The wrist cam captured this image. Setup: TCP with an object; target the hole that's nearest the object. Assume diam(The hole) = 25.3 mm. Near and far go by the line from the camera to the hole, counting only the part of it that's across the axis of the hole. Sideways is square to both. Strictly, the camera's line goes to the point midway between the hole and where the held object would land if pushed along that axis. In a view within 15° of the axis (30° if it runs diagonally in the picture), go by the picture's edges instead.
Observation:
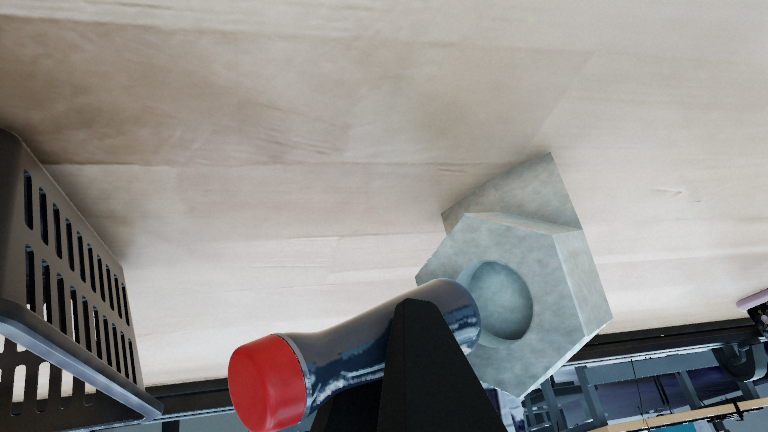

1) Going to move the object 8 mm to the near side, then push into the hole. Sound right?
No. Swing the object's back end 10 deg to the near side, pivoting on its leading end. Then make that move, and slide it straight in.
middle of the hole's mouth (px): (490, 303)
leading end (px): (449, 316)
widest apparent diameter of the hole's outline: 90 px
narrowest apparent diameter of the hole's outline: 78 px
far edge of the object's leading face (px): (423, 325)
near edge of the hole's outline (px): (529, 289)
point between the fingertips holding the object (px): (383, 313)
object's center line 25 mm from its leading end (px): (385, 340)
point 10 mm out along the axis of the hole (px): (474, 309)
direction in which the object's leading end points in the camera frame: [0.73, -0.10, 0.68]
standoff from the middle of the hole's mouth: 10 mm
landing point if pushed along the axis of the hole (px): (466, 310)
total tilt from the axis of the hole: 10 deg
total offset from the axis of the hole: 8 mm
